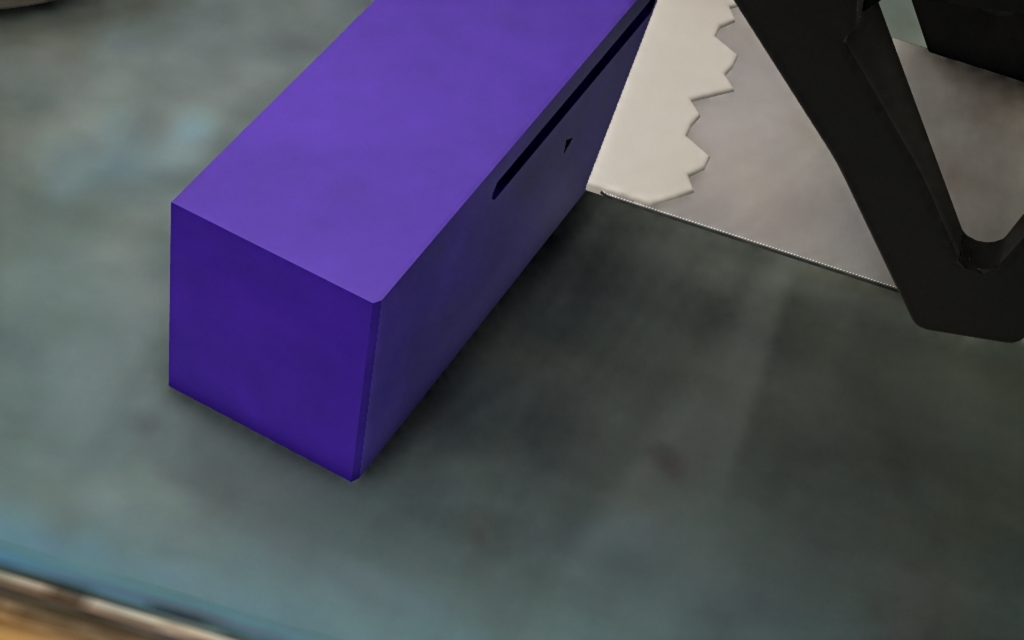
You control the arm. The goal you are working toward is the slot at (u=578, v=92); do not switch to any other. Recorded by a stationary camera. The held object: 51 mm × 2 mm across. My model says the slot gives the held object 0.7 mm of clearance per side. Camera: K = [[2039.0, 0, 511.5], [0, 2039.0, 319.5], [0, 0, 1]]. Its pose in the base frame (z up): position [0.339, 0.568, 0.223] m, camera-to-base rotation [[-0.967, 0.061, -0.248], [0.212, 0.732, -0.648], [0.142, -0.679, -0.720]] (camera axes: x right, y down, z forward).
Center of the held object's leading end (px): [629, 72]
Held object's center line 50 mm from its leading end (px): [967, 180]
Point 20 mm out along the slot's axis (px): [700, 149]
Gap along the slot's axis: 7 mm
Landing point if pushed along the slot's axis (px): [586, 52]
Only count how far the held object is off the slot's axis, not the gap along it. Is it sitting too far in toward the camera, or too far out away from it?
Too far in toward the camera
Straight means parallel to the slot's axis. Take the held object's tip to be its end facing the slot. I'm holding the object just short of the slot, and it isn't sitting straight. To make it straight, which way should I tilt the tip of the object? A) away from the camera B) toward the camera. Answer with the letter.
A
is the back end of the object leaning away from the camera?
yes
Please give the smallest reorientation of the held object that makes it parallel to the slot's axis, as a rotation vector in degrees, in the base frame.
[1, 1, -12]
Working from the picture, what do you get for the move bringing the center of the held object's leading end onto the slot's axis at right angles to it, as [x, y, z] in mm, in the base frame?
[-0.3, -0.4, -8.0]
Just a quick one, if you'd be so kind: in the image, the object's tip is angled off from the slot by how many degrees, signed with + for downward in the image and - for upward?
+7°
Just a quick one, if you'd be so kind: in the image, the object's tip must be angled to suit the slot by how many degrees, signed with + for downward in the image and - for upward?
-7°
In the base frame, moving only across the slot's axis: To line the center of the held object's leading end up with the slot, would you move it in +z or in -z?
-z
